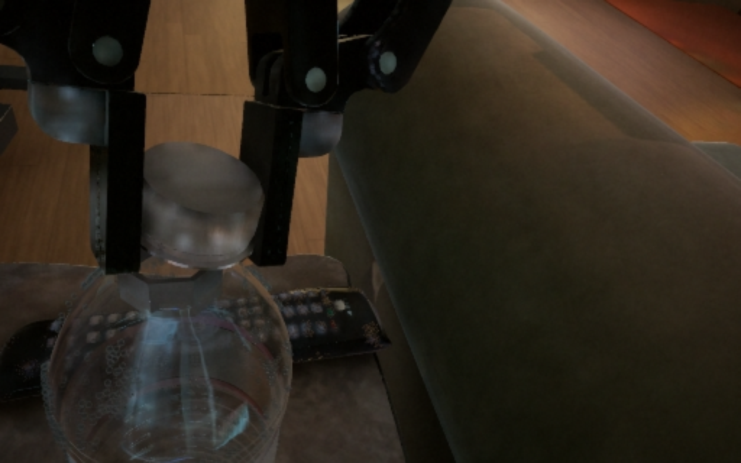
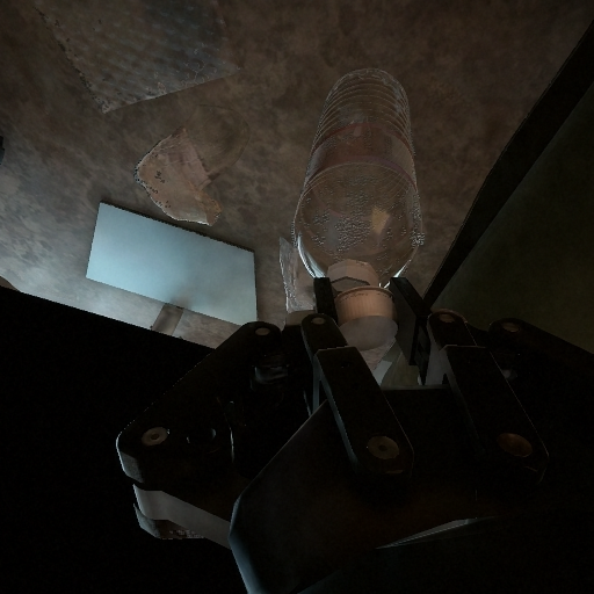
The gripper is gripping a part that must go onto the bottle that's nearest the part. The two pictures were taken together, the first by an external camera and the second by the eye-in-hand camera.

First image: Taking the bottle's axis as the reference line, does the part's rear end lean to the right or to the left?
right
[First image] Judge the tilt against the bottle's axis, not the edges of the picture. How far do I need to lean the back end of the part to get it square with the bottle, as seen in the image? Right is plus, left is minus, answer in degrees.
-15°
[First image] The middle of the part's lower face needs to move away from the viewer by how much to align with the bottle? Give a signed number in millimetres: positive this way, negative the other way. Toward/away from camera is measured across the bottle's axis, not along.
-0.9
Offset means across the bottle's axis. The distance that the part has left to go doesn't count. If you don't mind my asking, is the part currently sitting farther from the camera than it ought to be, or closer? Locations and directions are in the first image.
farther
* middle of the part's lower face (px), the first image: [192, 225]
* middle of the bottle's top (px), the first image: [169, 248]
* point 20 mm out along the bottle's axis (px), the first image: [165, 178]
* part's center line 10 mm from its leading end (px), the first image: [202, 191]
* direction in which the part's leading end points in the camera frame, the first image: [-0.40, 0.75, 0.53]
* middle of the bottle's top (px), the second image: [349, 296]
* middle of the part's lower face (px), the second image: [360, 307]
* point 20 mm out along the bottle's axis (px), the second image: [345, 332]
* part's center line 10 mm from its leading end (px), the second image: [364, 326]
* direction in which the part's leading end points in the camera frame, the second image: [-0.09, -0.78, 0.62]
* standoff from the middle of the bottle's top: 5.8 mm
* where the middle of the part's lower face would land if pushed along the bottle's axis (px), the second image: [361, 297]
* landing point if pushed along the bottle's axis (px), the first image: [192, 244]
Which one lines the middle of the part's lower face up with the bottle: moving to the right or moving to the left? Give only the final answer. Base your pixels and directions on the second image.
left
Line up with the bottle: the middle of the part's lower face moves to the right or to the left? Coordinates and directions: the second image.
left
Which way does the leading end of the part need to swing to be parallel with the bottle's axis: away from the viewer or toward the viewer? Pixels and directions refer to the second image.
away
